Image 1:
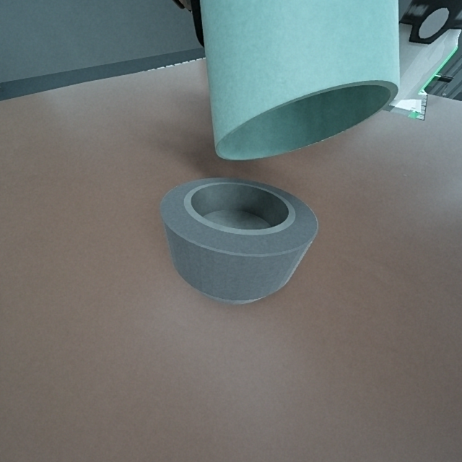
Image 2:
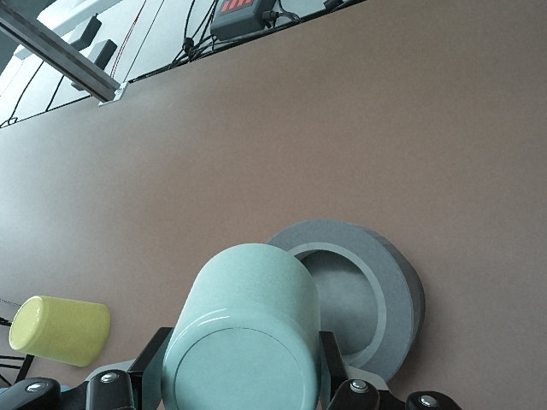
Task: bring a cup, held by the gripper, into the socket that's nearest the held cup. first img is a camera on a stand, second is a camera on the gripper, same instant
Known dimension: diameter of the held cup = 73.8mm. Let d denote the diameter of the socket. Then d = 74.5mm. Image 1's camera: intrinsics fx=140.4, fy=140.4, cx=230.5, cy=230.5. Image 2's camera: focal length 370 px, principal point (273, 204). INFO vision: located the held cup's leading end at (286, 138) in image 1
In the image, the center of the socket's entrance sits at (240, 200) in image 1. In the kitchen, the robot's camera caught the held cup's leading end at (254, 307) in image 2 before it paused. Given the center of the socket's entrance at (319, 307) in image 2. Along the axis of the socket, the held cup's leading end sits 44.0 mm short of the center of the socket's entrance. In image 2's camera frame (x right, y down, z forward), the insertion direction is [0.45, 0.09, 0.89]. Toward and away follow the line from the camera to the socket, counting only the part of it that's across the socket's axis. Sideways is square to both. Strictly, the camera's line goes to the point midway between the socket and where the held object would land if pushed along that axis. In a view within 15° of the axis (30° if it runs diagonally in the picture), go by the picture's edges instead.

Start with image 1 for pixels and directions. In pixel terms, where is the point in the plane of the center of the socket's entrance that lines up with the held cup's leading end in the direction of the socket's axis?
(265, 213)
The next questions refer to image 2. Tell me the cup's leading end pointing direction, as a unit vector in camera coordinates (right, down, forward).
[0.02, -0.09, 1.00]
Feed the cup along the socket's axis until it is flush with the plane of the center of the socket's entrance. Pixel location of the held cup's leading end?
(286, 296)
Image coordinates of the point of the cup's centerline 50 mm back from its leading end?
(246, 349)
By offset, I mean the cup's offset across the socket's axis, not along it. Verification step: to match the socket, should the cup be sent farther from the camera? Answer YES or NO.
NO
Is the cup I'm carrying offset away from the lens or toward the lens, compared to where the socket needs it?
It's offset away from the lens.
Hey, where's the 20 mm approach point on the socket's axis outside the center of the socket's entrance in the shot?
(307, 313)
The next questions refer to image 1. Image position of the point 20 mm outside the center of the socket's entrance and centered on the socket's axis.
(244, 174)
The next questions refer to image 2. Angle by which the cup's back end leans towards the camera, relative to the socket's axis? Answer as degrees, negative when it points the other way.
+20
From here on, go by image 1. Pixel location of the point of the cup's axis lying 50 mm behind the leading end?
(277, 5)
